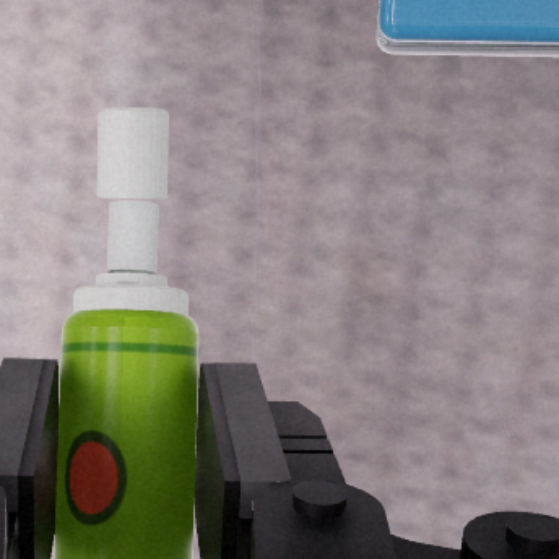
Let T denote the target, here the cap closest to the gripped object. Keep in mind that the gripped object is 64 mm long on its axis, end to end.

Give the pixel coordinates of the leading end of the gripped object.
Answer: (134, 204)
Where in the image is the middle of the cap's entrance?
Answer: (131, 197)
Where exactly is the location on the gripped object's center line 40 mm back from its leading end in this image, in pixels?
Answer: (124, 516)
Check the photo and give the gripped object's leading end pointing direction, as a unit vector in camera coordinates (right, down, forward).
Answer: [0.03, -1.00, 0.06]
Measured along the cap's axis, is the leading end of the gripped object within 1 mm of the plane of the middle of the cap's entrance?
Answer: Yes
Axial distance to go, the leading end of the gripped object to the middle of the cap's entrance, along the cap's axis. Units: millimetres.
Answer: 0.9 mm
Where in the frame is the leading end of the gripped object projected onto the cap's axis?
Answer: (131, 204)
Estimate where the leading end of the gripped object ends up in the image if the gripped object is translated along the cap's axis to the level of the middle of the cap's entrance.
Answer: (134, 197)
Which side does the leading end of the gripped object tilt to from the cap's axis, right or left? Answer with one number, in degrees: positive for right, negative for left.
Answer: 1
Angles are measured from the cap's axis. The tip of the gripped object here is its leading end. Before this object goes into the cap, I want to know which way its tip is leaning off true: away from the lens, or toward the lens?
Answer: Away from the lens
